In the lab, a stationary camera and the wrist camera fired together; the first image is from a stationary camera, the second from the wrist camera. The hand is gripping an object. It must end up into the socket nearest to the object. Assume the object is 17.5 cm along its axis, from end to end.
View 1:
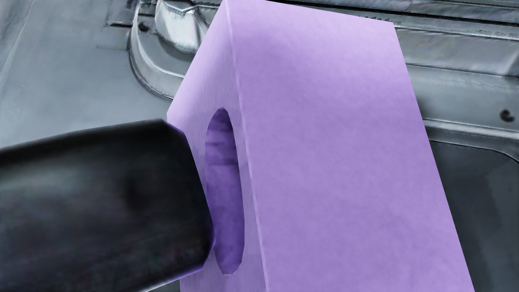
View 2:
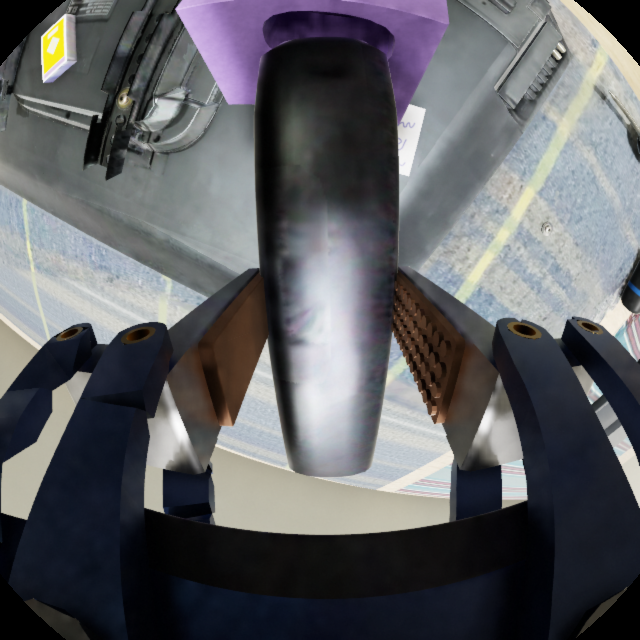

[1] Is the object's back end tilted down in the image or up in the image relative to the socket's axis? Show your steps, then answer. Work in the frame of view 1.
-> Leading end at [198, 187]
30 mm back along its center line: [84, 218]
If it were straight, that would be at [80, 186]
The difference has a component of 32.7 px down in the image
At about 4.03 px/mm, that's 32.7 / 4.03 = 8.1 mm
Its back end leans asin(8.1 / 30) = 16° that way, so its leading end points up in the image
Answer: down
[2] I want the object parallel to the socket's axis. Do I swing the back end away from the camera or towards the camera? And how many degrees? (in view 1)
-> towards, 10°
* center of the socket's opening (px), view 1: [222, 188]
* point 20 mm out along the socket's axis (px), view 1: [149, 188]
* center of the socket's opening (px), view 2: [327, 38]
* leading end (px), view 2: [323, 49]
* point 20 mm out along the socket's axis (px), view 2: [317, 73]
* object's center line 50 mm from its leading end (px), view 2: [327, 181]
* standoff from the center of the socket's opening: 6.9 mm
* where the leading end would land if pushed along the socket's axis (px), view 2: [326, 38]
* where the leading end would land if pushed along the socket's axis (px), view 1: [222, 188]
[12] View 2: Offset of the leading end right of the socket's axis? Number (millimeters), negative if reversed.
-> -0.3
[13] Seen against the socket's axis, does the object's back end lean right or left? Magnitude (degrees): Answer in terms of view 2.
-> right, 13°
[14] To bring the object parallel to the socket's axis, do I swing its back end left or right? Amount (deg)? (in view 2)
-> left, 13°
